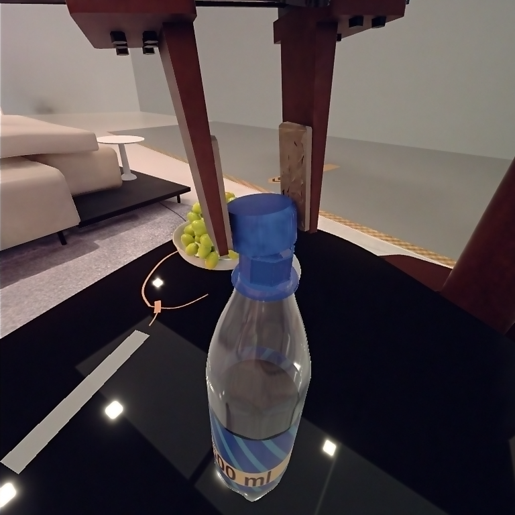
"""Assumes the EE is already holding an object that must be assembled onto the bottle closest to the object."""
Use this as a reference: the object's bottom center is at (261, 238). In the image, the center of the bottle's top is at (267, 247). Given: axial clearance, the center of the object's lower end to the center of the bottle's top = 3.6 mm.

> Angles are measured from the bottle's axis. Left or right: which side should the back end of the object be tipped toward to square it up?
Right

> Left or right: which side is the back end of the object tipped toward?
Left

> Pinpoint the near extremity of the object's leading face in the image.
(259, 256)

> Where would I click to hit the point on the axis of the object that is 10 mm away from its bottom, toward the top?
(259, 217)

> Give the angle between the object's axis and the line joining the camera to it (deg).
63.8

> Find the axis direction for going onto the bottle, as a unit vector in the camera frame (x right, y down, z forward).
[-0.05, 0.84, 0.54]

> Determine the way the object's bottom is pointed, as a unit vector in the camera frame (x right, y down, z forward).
[0.09, 0.86, 0.50]

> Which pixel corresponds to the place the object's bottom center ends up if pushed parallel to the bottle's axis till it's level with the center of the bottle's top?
(261, 245)

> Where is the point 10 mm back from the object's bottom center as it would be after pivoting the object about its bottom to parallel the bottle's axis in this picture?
(263, 217)
